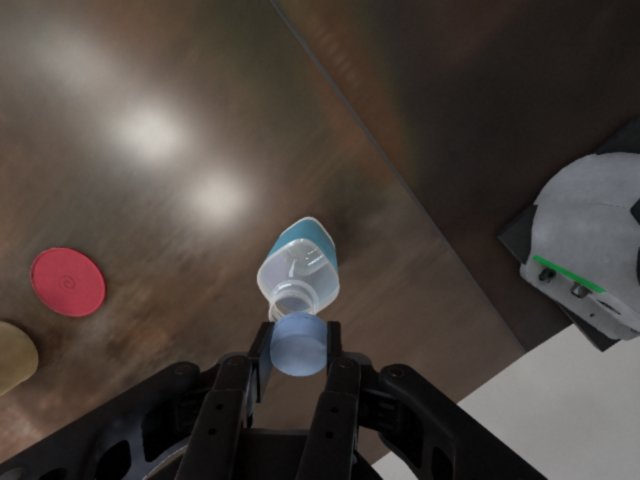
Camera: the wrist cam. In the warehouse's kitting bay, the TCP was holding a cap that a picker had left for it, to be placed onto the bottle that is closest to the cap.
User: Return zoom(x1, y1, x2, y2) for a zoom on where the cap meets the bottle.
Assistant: zoom(260, 290, 370, 400)
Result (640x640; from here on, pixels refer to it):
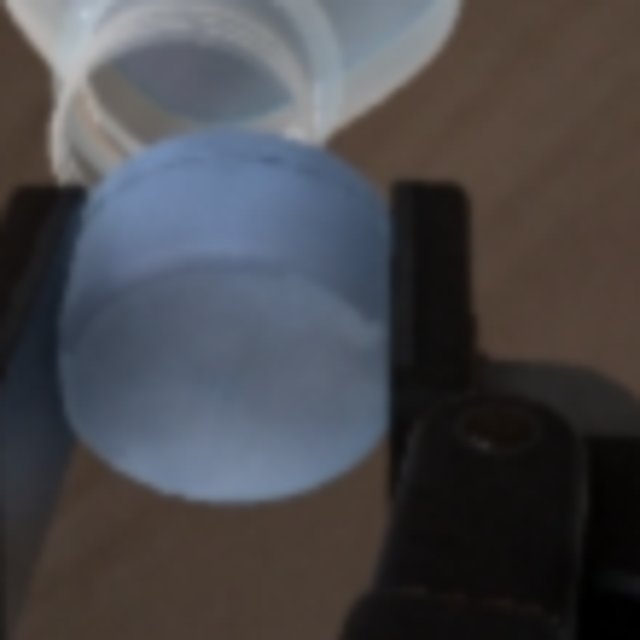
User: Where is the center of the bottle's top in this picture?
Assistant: (180, 152)
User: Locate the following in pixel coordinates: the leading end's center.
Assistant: (239, 255)
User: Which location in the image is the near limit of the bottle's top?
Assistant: (201, 33)
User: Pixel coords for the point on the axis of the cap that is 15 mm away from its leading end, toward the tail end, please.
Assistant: (226, 381)
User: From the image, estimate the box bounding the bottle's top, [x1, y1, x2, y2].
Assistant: [50, 32, 311, 267]
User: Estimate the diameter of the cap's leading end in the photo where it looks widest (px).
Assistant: 329 px
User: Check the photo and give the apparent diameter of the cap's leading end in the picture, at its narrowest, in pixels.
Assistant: 249 px
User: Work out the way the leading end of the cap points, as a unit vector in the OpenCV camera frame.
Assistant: [0.02, -0.44, 0.90]
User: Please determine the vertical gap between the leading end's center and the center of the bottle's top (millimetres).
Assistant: 14.3 mm
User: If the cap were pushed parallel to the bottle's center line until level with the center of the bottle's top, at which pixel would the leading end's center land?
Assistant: (250, 176)
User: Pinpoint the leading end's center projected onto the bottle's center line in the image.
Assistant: (163, 229)
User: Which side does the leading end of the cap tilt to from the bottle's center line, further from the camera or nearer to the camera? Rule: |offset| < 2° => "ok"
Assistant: Nearer
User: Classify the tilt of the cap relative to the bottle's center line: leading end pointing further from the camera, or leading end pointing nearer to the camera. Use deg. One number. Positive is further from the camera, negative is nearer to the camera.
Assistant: -11
